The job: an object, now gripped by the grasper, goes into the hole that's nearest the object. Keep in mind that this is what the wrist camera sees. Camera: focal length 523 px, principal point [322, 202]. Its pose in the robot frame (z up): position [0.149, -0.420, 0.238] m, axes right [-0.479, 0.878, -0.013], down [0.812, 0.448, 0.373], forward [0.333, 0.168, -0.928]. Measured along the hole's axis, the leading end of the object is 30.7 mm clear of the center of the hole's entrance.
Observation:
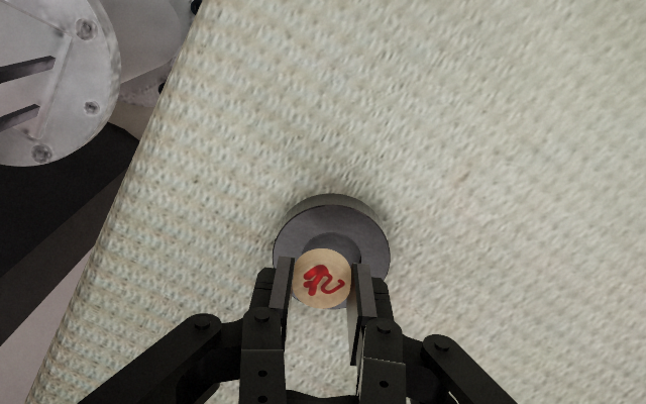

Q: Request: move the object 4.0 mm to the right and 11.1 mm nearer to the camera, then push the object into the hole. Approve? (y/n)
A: No. That move goes the wrong way. Swing the object's tail end 6° nearer to the camera, pivoting on its leading end. Move the object 4.0 mm to the right and 11.1 mm further from the camera. Then push it straight in.
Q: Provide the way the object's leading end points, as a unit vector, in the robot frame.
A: [-0.09, -0.05, -0.99]
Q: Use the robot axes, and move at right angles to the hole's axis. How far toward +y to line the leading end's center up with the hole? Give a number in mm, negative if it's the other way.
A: 8.8
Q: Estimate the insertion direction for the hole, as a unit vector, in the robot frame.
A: [0.00, 0.00, -1.00]
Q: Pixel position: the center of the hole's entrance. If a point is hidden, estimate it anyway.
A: [331, 259]
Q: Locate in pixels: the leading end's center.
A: [322, 271]
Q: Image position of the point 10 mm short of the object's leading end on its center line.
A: [321, 285]
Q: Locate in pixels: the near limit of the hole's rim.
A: [331, 232]
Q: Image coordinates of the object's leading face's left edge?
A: [293, 270]
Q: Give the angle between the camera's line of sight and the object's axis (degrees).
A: 36°
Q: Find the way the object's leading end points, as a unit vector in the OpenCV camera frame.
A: [0.01, -0.47, 0.88]
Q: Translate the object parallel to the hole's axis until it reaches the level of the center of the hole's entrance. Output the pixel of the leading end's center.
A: [322, 238]
